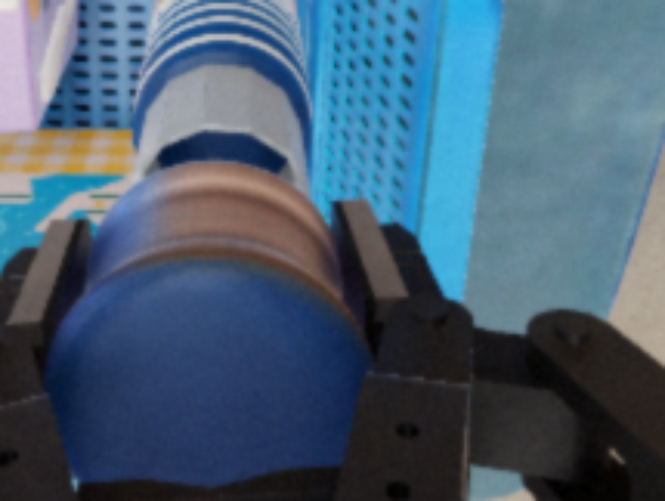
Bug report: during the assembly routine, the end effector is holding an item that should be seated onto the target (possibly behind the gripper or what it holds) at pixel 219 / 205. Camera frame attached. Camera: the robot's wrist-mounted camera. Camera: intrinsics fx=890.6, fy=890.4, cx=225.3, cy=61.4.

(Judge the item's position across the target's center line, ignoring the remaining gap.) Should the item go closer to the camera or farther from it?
Farther
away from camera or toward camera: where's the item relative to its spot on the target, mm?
toward camera, 4.7 mm
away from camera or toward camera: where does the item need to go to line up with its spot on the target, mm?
away from camera, 4.7 mm
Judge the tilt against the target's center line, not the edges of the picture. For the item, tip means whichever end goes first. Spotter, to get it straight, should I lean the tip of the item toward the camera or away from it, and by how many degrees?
Toward the camera, 5°
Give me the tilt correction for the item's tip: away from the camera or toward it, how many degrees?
Toward the camera, 5°
